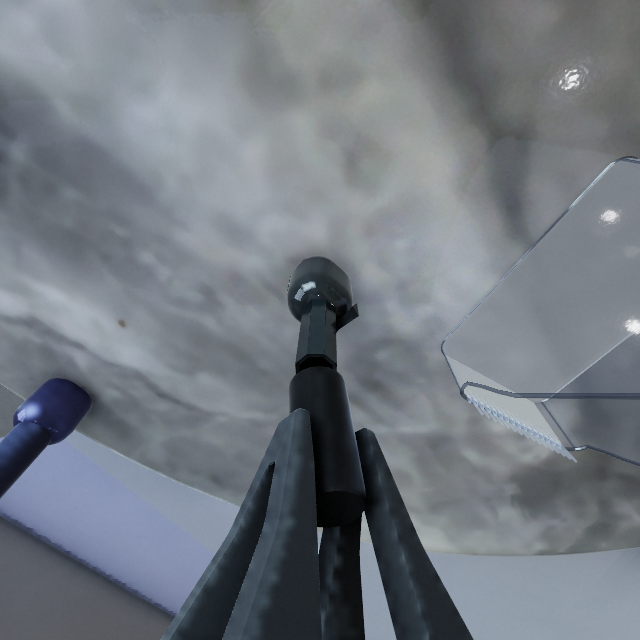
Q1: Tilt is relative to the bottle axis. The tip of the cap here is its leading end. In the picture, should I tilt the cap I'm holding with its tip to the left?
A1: No

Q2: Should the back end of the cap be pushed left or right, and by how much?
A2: Left, 7°

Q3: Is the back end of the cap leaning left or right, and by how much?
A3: Right, 7°

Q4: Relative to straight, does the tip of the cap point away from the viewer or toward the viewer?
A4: toward

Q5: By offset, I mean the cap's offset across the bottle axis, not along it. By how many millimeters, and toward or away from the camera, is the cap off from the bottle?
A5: 4.5 mm away from the camera.

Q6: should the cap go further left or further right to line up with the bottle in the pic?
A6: further left

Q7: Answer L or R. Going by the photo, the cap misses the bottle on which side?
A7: R
